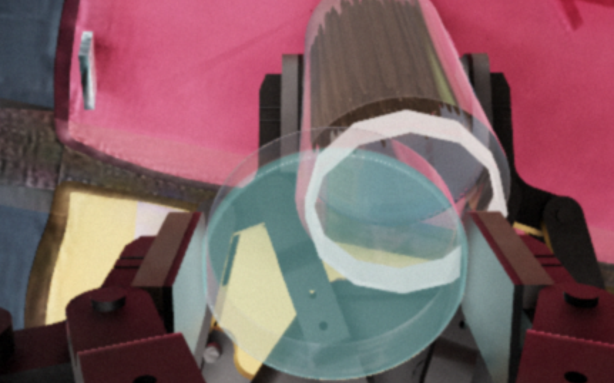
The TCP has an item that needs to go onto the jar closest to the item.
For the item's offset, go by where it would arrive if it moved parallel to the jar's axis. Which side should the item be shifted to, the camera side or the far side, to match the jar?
The far side, 7 mm.

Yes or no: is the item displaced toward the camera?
Yes

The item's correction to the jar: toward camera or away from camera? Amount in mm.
Away from camera, 7 mm.

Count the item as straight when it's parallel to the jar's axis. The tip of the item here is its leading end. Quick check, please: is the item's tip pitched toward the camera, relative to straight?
No

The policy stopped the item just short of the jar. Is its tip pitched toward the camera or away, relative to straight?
Its tip is pitched away from the camera.

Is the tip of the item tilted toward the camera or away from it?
away

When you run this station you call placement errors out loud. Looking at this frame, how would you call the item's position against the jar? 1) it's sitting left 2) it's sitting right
1

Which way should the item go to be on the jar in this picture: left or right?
right
